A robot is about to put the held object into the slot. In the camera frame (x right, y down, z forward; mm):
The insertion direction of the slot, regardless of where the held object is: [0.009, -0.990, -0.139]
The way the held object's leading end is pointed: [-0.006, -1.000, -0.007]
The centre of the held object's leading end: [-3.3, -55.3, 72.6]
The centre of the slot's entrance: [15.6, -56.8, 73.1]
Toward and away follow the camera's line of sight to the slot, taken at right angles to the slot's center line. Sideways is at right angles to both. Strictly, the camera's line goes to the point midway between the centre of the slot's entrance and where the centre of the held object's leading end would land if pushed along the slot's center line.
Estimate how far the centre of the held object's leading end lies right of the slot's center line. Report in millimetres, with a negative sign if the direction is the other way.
-19
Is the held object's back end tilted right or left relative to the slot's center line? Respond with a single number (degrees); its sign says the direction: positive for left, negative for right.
-1
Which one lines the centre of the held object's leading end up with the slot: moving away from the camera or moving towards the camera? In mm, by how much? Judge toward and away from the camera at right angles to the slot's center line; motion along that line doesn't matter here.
2 mm away
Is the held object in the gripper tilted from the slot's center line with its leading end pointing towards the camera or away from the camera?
Away
